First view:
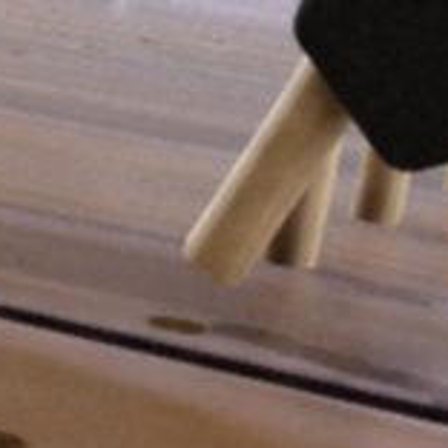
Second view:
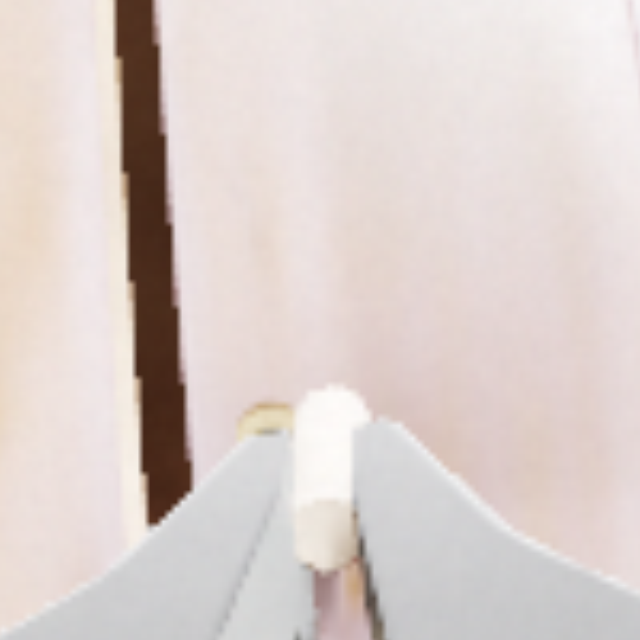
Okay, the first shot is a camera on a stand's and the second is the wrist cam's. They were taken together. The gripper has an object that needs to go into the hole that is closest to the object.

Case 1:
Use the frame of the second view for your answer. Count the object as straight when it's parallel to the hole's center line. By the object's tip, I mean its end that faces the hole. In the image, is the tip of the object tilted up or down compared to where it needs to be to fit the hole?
up
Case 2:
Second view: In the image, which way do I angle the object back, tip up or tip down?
Tip down
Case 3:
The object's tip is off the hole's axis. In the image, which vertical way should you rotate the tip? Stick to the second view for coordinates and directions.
Down
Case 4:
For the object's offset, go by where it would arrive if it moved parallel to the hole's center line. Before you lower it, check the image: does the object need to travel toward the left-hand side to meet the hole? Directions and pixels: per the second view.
Yes
